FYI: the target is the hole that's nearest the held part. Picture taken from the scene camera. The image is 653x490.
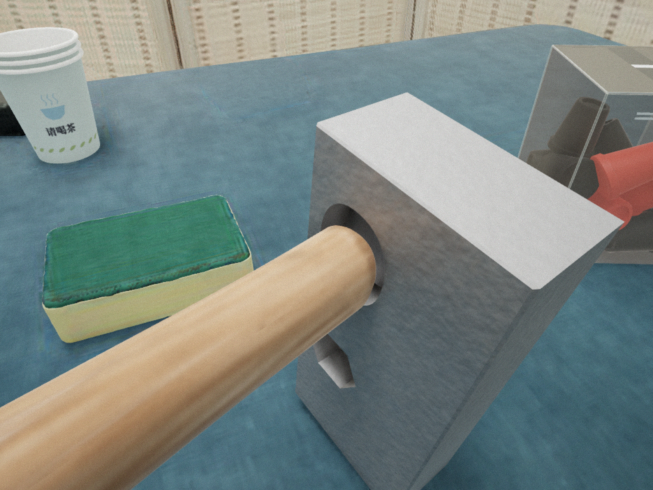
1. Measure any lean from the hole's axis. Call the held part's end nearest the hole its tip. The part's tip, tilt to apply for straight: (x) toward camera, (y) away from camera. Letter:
x
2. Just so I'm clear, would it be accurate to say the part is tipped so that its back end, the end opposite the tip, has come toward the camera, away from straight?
Yes
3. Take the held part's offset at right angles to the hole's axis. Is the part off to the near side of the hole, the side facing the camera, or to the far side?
near
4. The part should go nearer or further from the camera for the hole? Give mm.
Further, 2 mm.
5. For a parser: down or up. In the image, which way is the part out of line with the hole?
down
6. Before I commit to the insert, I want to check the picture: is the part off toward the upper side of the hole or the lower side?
It's off toward the lower side in the picture.
